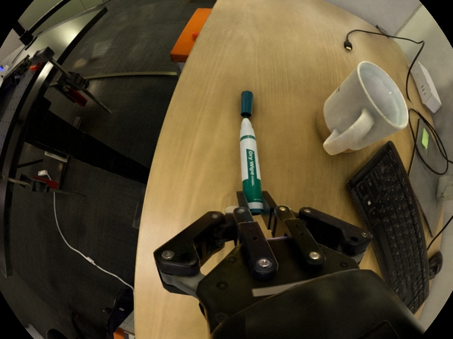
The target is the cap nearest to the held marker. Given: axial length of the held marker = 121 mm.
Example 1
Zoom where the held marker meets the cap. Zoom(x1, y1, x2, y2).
zoom(200, 80, 300, 180)
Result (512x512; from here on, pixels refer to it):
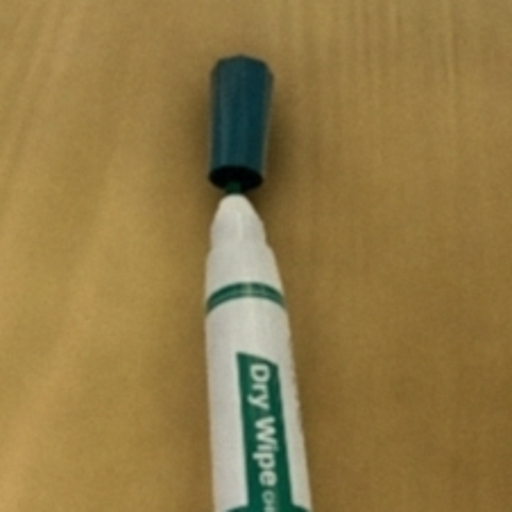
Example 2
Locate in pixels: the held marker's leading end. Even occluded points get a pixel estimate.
(231, 184)
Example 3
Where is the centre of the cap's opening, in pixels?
(235, 179)
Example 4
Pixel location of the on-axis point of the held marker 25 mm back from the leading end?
(239, 263)
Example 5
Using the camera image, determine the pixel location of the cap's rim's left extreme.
(210, 177)
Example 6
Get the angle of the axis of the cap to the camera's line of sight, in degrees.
59
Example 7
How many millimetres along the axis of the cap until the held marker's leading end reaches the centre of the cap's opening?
7 mm
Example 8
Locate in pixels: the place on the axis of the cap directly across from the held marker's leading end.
(233, 203)
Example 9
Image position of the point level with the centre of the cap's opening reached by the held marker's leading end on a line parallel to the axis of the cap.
(233, 158)
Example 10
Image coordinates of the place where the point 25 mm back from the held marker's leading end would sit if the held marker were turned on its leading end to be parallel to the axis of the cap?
(225, 276)
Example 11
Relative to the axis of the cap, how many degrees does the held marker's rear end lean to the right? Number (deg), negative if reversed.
7
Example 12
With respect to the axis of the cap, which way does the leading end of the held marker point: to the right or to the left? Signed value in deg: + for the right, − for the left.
-7
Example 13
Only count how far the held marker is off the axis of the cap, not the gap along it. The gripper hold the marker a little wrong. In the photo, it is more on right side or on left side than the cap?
Left side
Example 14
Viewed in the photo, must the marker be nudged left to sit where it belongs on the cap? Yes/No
No
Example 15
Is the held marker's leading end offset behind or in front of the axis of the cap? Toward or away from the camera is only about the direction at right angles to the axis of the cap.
In front
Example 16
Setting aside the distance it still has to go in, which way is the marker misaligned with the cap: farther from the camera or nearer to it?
Nearer
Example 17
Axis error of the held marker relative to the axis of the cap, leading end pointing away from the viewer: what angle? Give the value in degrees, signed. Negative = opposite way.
14
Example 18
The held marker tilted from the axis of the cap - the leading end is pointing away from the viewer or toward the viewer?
Away
